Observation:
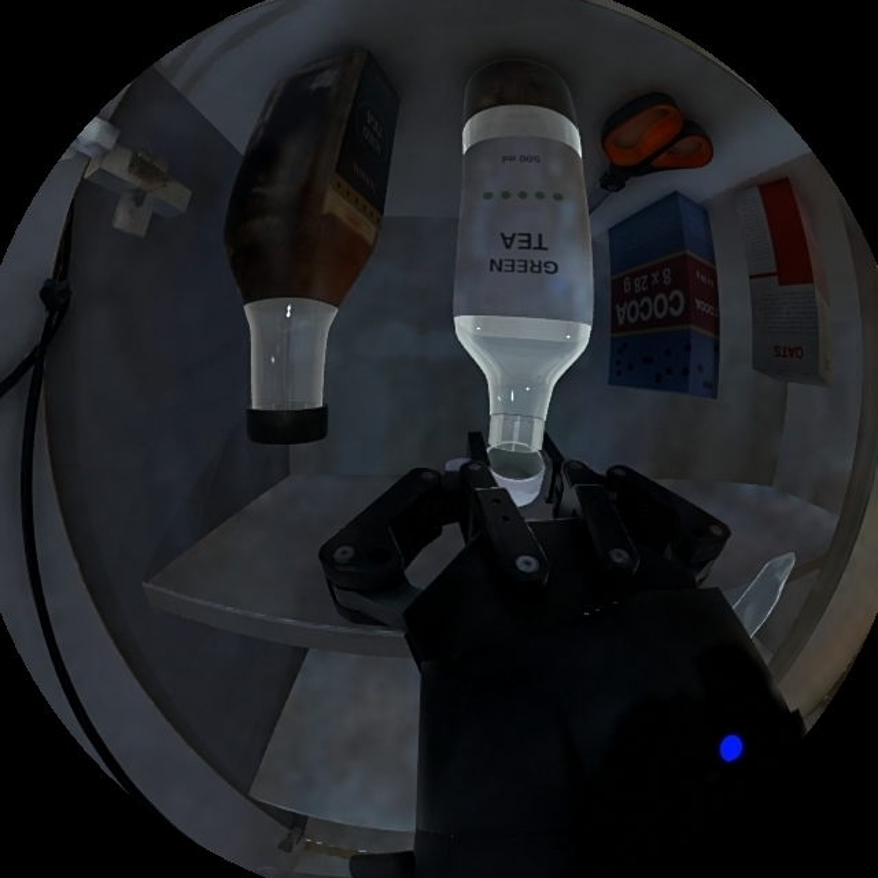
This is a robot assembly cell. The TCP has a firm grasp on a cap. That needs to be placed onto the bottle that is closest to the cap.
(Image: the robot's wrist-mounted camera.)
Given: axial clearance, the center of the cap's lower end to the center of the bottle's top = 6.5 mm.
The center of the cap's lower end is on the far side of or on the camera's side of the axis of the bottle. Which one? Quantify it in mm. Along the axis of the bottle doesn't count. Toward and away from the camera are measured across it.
Hard to tell from this view: probably between 13.0 mm to the camera's side and 2.0 mm to the far side. I'd look again from closer, or from another side.
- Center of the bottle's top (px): (514, 446)

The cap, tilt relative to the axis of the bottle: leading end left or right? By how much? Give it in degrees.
2° right

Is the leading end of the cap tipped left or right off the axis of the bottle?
Right
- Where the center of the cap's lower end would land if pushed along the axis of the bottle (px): (516, 446)
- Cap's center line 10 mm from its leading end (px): (511, 475)

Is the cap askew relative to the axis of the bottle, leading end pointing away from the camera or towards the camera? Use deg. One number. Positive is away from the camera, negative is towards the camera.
-25

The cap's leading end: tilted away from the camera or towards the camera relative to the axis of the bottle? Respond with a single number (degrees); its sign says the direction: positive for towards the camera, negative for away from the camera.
25
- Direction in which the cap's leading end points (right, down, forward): [-0.01, -0.81, -0.58]
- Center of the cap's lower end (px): (514, 460)
